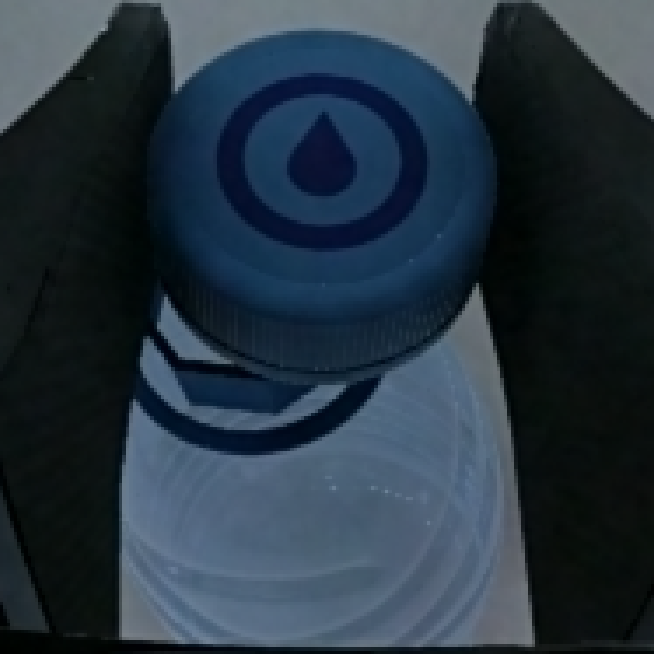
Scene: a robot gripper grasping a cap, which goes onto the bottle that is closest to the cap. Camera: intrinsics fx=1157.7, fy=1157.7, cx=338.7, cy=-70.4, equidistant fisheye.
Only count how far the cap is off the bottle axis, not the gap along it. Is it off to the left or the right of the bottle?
right
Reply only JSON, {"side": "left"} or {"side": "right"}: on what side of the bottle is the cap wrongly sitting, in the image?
{"side": "right"}
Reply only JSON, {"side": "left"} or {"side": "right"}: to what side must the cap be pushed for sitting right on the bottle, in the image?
{"side": "left"}
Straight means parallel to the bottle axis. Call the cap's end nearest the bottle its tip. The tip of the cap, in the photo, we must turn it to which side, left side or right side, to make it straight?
right
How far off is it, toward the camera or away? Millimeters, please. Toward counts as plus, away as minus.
+5 mm
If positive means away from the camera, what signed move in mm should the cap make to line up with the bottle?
+5 mm
